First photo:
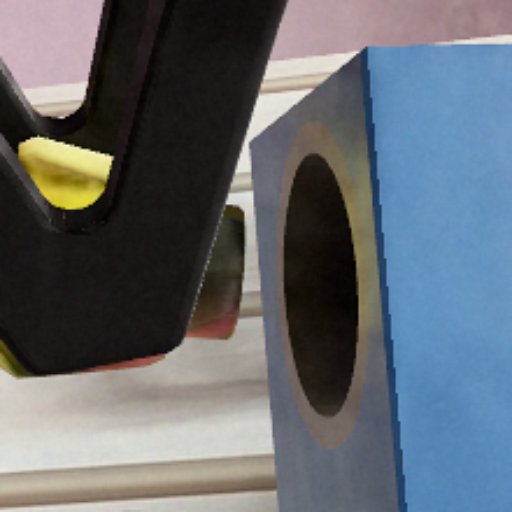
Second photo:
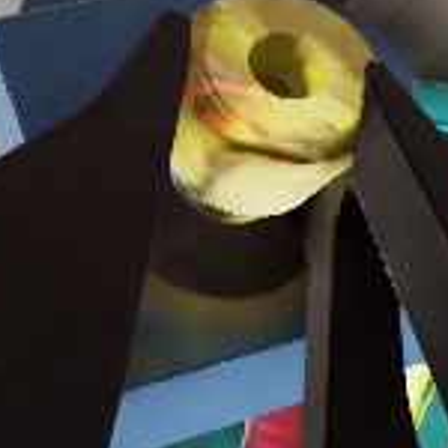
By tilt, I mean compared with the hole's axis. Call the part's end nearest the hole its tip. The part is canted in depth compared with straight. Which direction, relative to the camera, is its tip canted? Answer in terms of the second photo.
Away from the camera
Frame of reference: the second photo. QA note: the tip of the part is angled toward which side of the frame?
Left
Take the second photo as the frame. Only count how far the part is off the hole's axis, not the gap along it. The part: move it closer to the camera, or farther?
Farther
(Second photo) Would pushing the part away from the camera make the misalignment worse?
No
